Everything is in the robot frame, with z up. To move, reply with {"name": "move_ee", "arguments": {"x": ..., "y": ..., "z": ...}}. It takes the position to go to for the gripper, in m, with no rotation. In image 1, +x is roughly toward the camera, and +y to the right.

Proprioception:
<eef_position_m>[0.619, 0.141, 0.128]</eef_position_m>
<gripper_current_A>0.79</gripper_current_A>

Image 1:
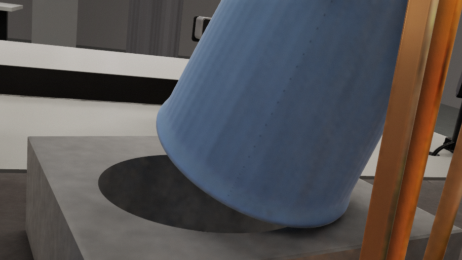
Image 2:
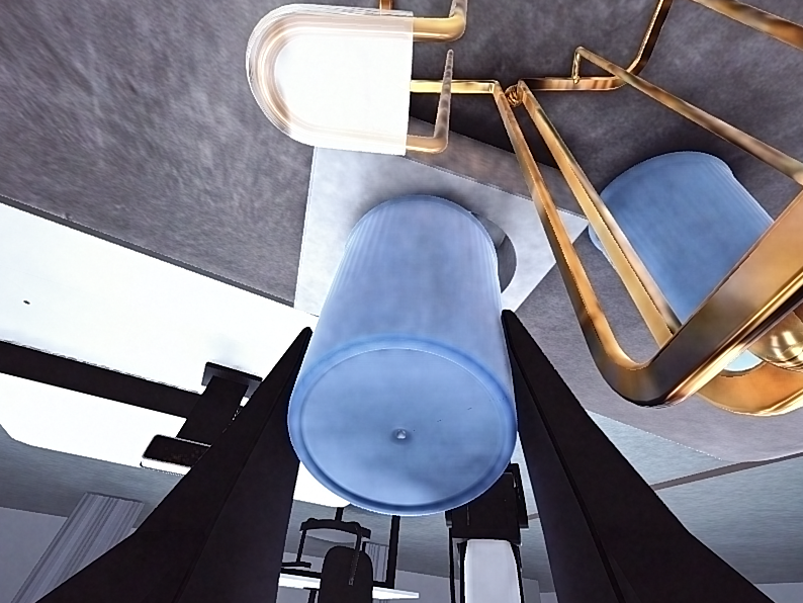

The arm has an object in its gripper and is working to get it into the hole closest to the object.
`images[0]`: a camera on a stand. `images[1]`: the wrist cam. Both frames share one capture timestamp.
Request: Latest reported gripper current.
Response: 0.79 A
